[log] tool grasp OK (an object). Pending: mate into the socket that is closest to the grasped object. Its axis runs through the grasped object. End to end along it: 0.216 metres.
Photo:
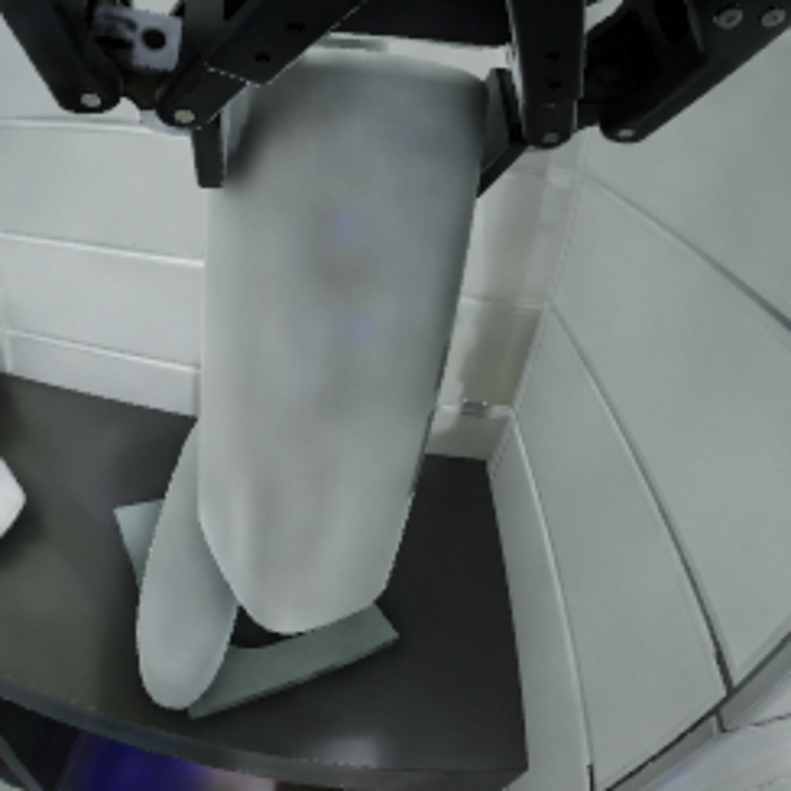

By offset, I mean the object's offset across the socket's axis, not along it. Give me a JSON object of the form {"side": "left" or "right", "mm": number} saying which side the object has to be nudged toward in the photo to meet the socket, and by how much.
{"side": "left", "mm": 13.3}
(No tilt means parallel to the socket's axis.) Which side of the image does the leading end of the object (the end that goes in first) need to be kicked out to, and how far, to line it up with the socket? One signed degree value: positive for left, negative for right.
1.6°
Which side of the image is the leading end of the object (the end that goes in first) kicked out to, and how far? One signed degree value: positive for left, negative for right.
-1.6°
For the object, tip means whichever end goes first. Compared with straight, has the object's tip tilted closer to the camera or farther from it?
Closer to the camera.
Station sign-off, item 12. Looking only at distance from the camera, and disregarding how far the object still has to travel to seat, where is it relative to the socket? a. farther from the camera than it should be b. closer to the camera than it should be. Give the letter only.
b
